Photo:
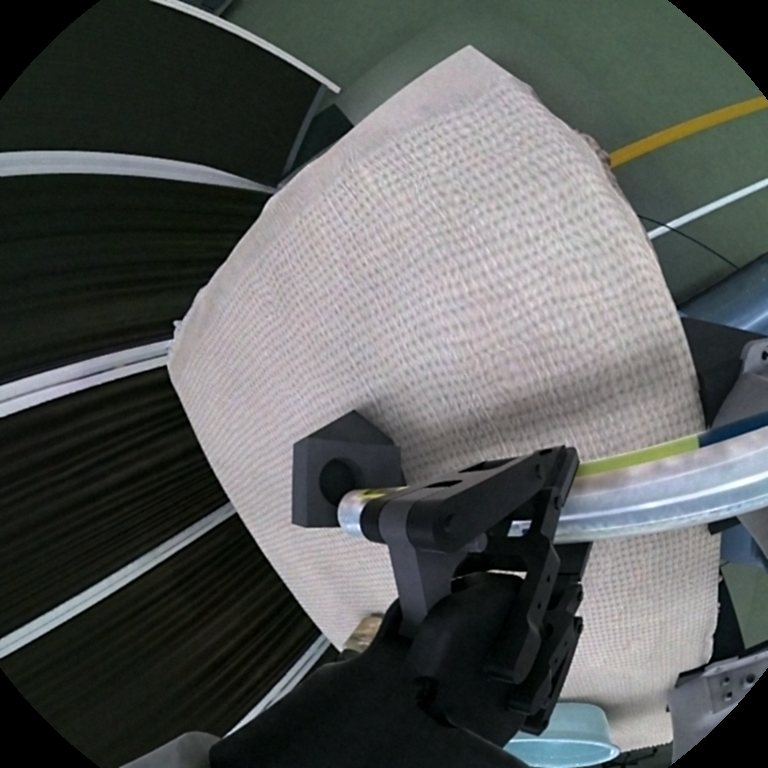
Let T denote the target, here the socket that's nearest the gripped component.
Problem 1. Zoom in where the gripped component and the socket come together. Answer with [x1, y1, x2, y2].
[290, 410, 470, 590]
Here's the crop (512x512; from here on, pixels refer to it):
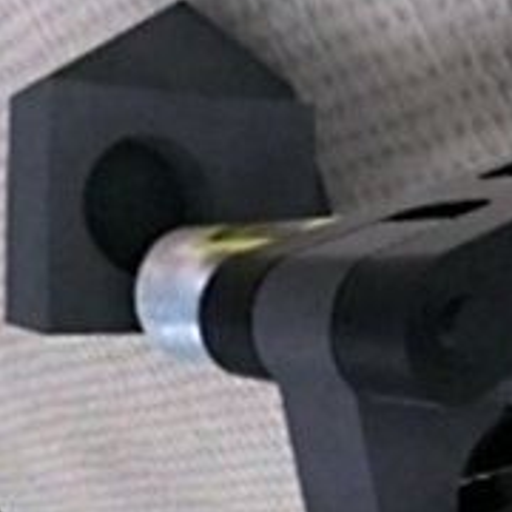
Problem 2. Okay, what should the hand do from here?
Tilt the gripped component's tail end 10 deg closer to the camera, pivoting on its leading end. Shift the gripped component 25.2 mm up in the image and 9.5 mm closer to the camera. Then push it straight in.
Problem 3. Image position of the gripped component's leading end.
(189, 294)
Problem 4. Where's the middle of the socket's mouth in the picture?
(150, 205)
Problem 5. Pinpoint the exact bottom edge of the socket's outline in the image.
(151, 277)
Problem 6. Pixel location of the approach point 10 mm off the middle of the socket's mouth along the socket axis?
(165, 203)
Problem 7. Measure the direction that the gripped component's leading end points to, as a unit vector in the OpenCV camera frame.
[-0.67, 0.27, 0.69]
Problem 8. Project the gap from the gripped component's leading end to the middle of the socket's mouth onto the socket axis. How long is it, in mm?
4.7 mm
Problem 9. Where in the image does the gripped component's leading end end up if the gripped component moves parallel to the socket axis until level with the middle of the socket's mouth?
(181, 293)
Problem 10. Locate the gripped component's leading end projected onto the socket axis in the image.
(157, 204)
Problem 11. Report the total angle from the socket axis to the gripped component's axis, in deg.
10
